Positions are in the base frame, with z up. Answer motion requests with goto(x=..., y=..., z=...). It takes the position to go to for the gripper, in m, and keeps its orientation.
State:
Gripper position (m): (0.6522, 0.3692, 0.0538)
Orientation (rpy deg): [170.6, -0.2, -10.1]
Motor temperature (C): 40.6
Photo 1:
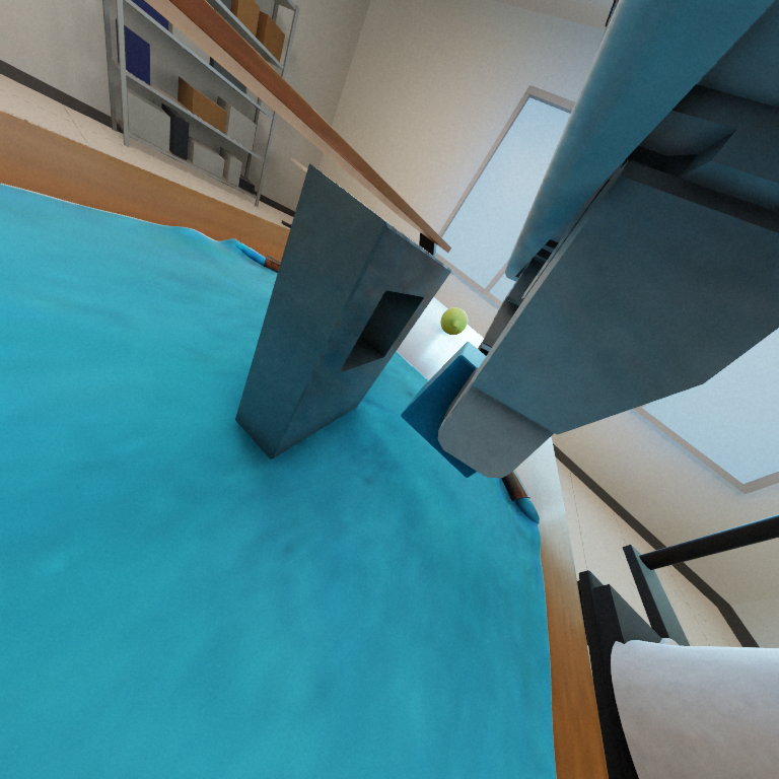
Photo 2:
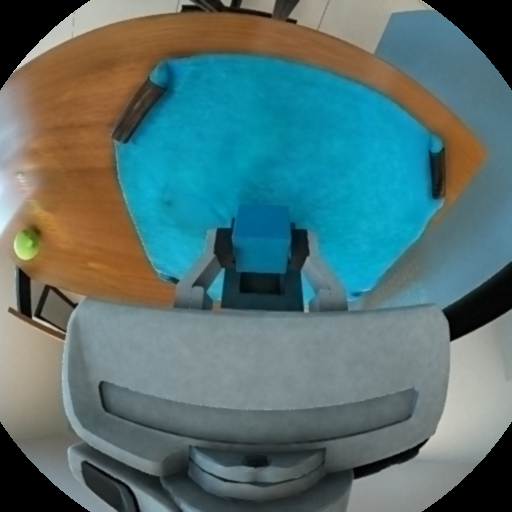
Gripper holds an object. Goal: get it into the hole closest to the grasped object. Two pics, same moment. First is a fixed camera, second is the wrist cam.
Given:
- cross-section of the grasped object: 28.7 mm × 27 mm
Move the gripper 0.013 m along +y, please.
goto(x=0.6522, y=0.3822, z=0.0538)
